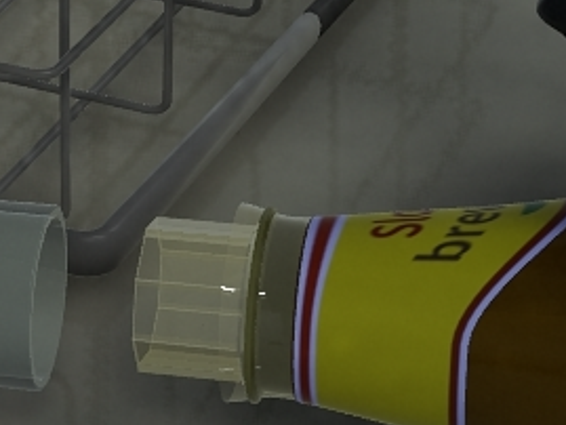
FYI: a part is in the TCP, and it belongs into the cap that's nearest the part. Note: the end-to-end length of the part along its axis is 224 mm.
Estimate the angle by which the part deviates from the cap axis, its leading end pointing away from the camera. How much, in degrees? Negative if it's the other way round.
1
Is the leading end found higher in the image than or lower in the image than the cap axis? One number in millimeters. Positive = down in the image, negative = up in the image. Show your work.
Leading end at (147, 293), cap at (48, 298)
Gap along the axis ≈ 17.1 mm
Pushed straight in, it lands at (48, 284)
Its miss has a component of 14.0 px up in the image
Scale that way ≈ 5.89 px/mm
Offset = 14.0 / 5.89 = 2.4 mm
Final answer: -2.4
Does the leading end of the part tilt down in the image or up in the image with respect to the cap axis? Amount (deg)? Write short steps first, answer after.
Leading end at (147, 293)
50 mm back along its center line: (445, 321)
If it were straight, that would be at (445, 322)
The difference has a component of 1.3 px up in the image
At about 6.07 px/mm, that's 1.3 / 6.07 = 0.2 mm
Its tail end leans asin(0.2 / 50) = 0° that way
Final answer: 0°
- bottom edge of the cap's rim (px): (40, 380)
